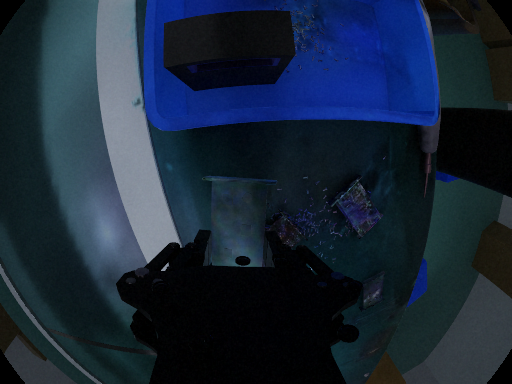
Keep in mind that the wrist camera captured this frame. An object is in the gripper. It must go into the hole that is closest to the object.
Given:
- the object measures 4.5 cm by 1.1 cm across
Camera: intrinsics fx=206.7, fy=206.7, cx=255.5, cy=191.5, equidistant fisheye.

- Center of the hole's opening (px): [233, 64]
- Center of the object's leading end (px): [239, 178]
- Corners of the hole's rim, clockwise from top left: [191, 65], [275, 58], [272, 65], [196, 72]
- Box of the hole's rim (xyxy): [191, 58, 275, 72]
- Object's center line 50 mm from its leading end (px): [237, 253]
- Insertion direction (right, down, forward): [-0.07, -0.95, -0.29]
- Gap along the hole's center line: 69.6 mm
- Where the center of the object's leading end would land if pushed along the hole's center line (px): [230, 64]
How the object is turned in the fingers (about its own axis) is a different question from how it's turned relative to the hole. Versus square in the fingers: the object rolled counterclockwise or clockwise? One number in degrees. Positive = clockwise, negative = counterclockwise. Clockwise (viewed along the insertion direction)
-14
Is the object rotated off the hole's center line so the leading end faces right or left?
Right
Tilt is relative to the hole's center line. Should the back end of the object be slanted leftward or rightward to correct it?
It should be slanted rightward.
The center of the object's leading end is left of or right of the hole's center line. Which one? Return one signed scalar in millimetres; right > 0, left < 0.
-1.8
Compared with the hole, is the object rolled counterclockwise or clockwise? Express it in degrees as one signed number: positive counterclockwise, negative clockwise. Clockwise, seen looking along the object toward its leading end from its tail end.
12
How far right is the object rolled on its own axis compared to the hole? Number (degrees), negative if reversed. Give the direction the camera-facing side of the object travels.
-12
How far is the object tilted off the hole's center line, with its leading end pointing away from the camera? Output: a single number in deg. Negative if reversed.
7
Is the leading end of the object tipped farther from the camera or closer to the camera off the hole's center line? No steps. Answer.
Farther
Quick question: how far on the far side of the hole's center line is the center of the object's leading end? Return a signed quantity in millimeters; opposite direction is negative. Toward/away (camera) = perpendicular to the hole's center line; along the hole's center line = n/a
0.7
